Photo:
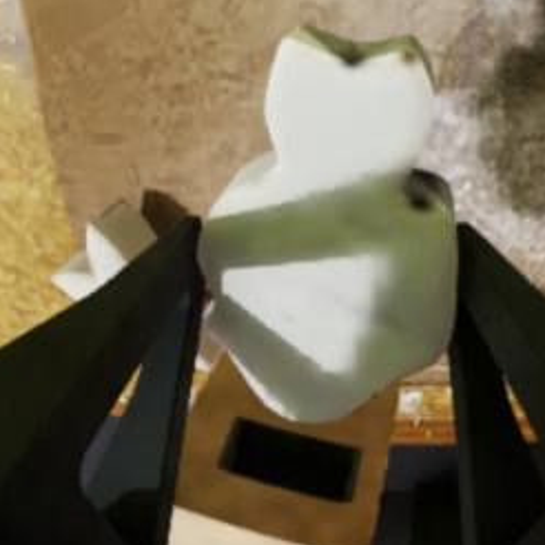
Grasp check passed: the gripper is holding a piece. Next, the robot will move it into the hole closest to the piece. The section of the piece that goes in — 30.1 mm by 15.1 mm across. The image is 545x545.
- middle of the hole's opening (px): [290, 459]
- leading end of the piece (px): [300, 399]
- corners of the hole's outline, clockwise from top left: [240, 418], [358, 450], [346, 502], [217, 467]
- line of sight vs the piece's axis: 42 degrees
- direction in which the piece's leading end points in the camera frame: [-0.14, 0.91, 0.38]
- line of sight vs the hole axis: 36 degrees
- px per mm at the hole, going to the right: 3.9
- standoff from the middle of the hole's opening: 26.1 mm
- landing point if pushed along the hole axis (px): [288, 464]
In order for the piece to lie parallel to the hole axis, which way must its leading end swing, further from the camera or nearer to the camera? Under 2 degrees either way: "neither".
neither
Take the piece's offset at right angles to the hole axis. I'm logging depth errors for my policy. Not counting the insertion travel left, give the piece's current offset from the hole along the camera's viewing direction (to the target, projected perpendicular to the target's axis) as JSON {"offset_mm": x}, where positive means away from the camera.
{"offset_mm": -1.6}
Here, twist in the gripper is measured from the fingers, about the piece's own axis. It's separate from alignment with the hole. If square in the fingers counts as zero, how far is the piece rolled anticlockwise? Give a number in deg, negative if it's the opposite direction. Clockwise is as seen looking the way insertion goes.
-11
